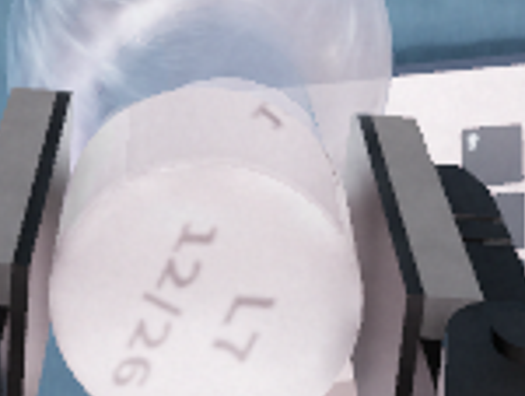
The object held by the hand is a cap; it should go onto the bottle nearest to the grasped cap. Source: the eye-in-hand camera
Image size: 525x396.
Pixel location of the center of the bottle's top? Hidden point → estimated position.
x=222, y=177

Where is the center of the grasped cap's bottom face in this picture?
x=204, y=219

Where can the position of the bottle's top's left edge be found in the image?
x=115, y=194

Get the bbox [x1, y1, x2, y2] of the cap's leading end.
[62, 86, 347, 347]

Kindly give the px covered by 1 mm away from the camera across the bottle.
7.6

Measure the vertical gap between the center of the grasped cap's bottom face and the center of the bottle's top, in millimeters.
11 mm

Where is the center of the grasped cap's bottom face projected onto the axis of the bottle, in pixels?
x=230, y=225

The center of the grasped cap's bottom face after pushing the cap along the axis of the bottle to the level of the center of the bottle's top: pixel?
x=198, y=172

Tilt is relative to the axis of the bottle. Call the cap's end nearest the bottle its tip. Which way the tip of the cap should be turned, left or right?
It should be turned to the left.

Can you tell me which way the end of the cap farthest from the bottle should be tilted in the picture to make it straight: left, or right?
Right

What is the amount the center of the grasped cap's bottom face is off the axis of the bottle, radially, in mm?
3 mm
